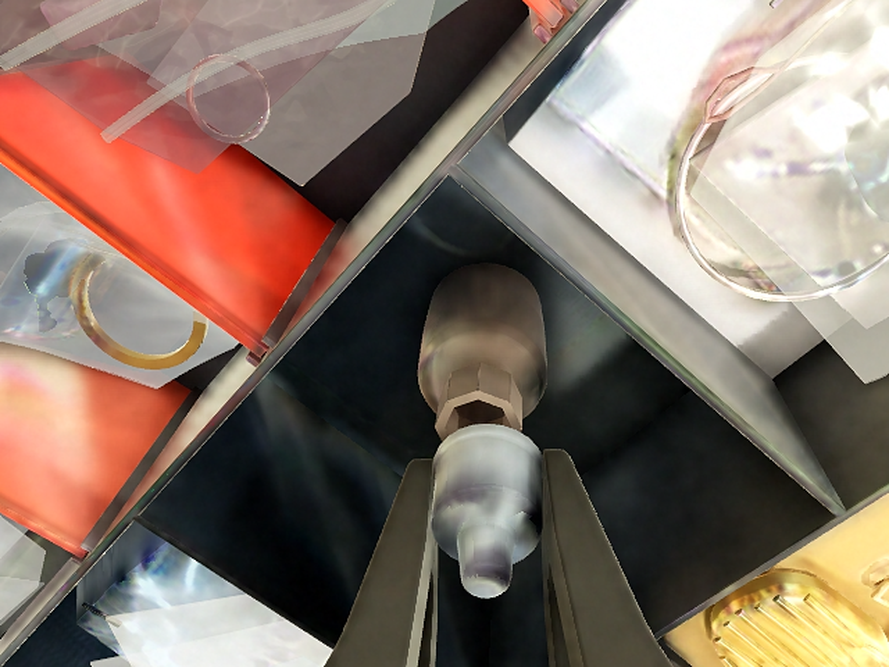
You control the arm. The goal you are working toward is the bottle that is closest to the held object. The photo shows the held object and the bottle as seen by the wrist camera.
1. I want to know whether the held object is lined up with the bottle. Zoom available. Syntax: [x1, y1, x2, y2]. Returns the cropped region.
[370, 290, 670, 590]
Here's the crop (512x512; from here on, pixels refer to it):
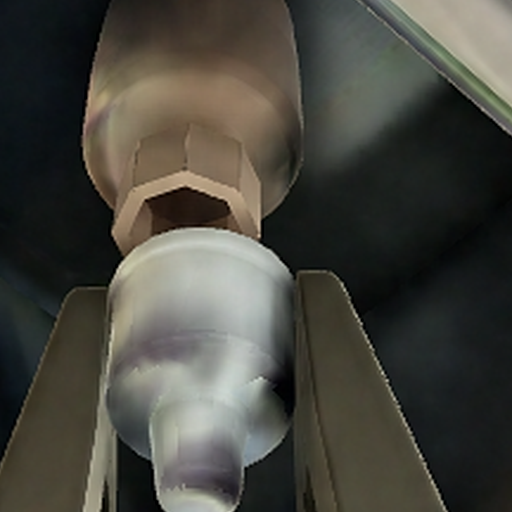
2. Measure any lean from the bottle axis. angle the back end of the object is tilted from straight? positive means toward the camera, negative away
-6°
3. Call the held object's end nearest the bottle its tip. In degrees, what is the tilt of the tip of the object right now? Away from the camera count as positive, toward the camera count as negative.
-6°
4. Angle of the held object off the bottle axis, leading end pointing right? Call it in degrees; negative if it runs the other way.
-1
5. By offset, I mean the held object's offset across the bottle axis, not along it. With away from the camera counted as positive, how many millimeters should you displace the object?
-5.9 mm
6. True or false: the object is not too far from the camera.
False
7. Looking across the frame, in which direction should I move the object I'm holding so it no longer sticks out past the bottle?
To the left.
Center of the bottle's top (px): (185, 234)
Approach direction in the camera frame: [0.09, -0.46, 0.88]
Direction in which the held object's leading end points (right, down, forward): [0.07, -0.55, 0.83]
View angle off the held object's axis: 43°
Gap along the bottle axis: 1.2 mm
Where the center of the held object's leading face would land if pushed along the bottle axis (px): (205, 291)
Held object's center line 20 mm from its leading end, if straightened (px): (195, 465)
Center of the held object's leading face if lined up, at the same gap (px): (184, 242)
